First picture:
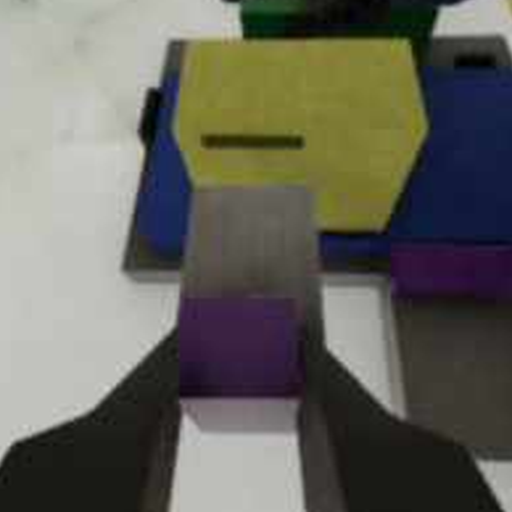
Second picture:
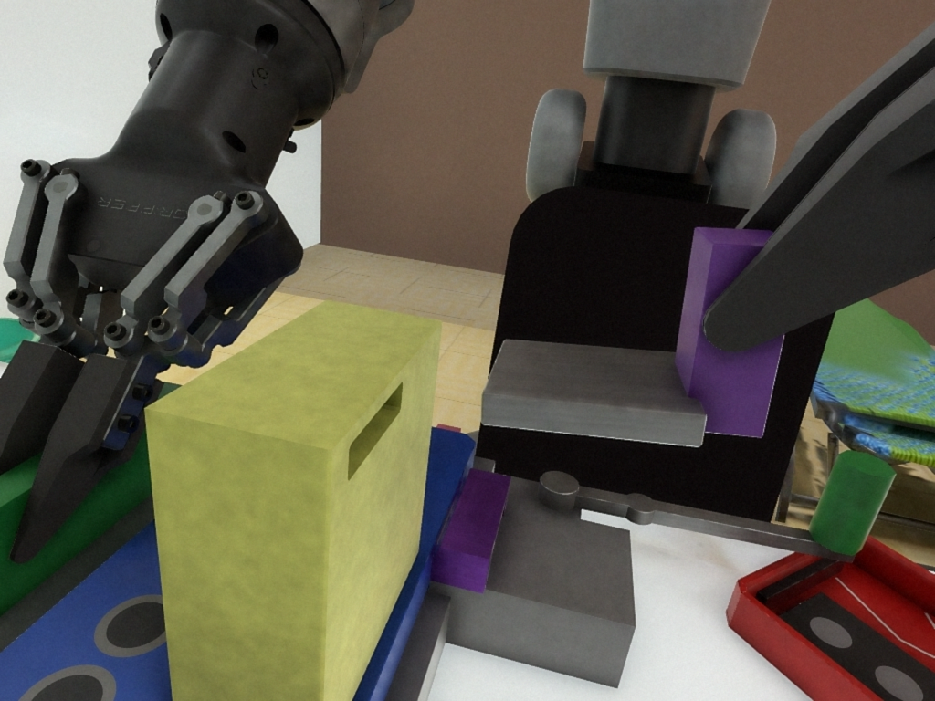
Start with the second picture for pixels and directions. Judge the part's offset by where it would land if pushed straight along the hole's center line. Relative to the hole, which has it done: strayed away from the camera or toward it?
toward

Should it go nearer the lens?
No

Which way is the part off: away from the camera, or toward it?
toward

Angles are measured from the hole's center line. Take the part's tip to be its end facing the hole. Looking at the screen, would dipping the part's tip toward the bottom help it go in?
No

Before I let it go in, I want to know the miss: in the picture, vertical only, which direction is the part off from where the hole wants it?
Up

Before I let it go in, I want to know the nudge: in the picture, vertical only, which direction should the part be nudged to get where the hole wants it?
Down
